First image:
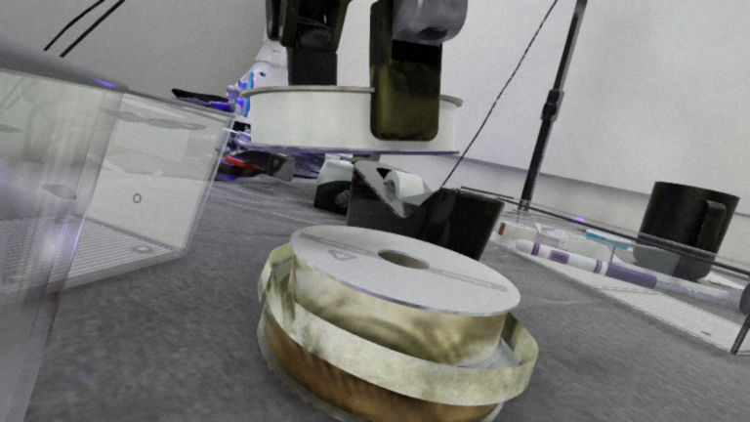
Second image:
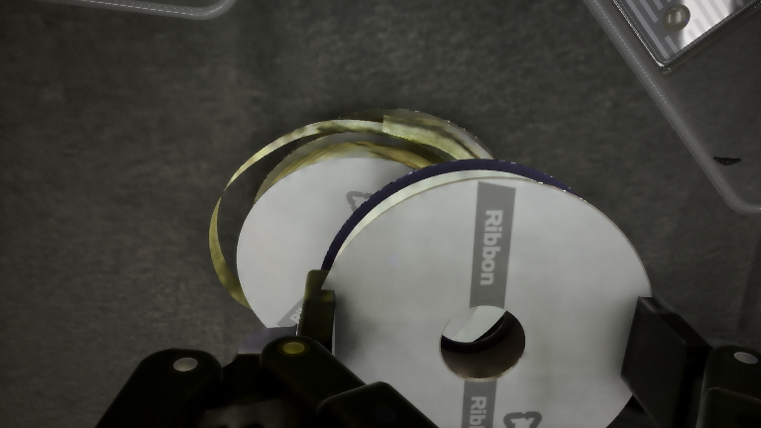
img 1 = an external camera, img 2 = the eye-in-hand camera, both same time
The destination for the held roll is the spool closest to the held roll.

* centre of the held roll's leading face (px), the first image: [353, 149]
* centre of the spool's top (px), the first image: [403, 258]
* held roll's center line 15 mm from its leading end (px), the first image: [354, 111]
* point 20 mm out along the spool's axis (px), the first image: [417, 205]
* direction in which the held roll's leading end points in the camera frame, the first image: [-0.04, 0.98, 0.20]
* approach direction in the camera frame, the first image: [-0.23, 0.96, 0.15]
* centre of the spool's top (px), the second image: [361, 272]
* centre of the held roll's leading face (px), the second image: [468, 307]
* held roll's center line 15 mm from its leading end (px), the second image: [478, 335]
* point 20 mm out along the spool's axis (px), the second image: [357, 310]
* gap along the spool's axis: 34 mm
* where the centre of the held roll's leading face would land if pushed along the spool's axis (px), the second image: [459, 242]
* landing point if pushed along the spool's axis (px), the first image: [335, 230]
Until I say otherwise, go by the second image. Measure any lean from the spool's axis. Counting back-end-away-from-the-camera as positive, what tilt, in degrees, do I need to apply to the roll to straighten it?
11 degrees
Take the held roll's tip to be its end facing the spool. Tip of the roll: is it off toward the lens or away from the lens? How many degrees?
Away from the lens, 11°
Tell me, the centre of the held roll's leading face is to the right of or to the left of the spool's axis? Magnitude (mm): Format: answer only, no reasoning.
right, 32 mm
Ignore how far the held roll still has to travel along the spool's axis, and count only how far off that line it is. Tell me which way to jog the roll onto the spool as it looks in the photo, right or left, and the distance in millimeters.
Left, 32 millimeters
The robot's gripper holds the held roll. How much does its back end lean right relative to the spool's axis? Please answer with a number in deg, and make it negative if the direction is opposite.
4
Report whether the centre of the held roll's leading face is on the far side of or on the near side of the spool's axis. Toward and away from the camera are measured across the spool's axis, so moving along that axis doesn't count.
near side
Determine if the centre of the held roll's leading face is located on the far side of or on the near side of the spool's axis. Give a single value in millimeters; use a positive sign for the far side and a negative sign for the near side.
-12
